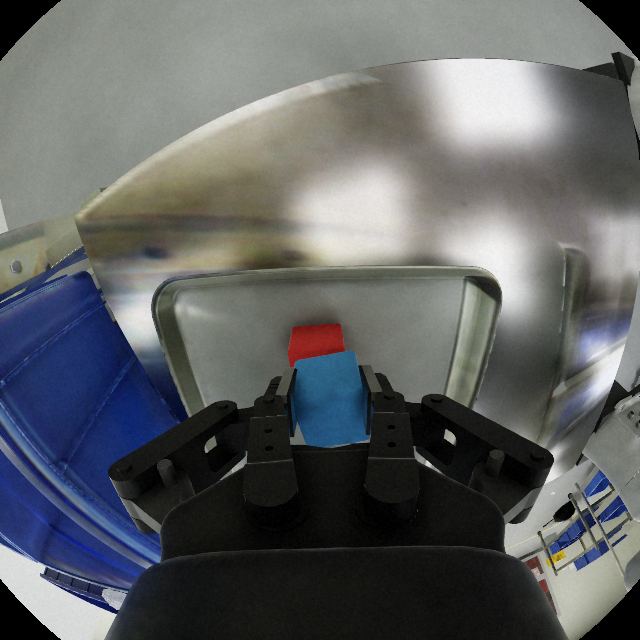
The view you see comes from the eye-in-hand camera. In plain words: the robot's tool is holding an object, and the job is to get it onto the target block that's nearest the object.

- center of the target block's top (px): (318, 376)
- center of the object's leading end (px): (330, 380)
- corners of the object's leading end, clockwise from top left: (294, 359), (354, 348), (363, 399), (310, 408)
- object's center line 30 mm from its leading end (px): (332, 415)
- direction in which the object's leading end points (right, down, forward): [0.01, -0.41, 0.91]
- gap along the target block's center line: 16.0 mm
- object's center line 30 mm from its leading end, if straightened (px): (332, 416)
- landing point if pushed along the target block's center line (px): (329, 365)
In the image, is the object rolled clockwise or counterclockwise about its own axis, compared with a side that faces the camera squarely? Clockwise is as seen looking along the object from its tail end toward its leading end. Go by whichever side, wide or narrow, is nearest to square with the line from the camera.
counterclockwise
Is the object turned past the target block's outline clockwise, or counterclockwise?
counterclockwise
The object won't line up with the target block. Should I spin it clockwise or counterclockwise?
Spin it 8° clockwise.
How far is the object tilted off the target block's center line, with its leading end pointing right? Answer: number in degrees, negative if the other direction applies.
0
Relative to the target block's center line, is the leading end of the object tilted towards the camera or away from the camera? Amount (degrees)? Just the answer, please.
away, 1°
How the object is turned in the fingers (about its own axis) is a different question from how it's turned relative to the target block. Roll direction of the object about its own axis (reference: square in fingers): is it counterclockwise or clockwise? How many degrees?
counterclockwise, 10°
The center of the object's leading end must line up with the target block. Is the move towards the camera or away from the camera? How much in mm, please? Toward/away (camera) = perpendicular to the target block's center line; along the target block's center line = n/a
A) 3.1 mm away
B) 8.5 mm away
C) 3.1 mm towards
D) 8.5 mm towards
B
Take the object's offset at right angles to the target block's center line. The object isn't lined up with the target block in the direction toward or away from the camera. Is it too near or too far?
Too near
